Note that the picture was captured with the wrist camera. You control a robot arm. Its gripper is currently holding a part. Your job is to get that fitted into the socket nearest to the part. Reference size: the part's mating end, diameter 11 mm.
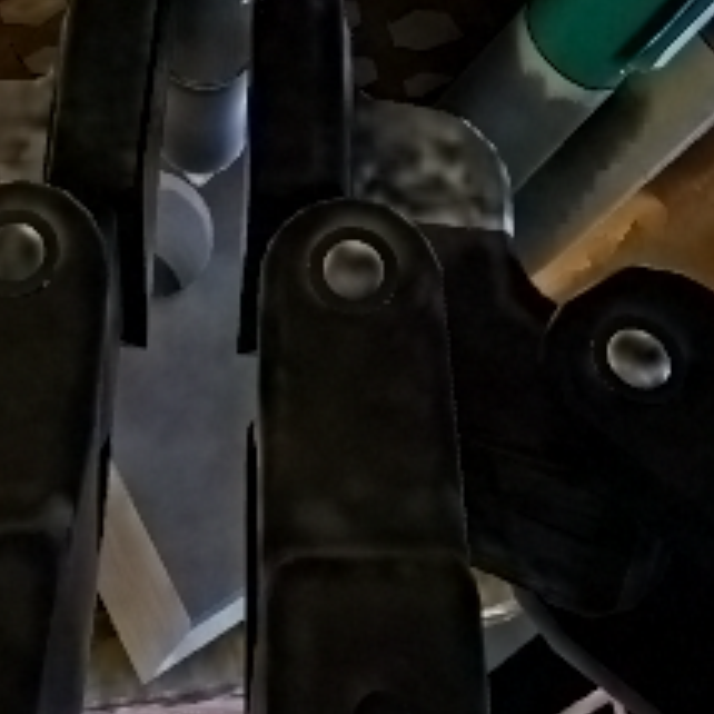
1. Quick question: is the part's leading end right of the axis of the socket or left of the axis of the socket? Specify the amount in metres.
right, 0.003 m

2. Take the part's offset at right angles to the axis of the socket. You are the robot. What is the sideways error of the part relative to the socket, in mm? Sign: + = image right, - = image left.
+3 mm

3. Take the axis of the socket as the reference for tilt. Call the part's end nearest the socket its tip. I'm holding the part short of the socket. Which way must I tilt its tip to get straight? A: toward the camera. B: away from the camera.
A

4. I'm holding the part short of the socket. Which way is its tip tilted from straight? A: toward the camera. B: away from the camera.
B

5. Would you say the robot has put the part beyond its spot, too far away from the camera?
Yes

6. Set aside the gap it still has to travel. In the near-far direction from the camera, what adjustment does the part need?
Move it nearer the camera.

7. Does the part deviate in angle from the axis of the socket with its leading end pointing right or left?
right
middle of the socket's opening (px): (150, 233)
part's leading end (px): (198, 174)
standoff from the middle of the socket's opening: 0.010 m
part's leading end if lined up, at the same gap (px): (158, 209)
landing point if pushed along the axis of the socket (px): (189, 200)
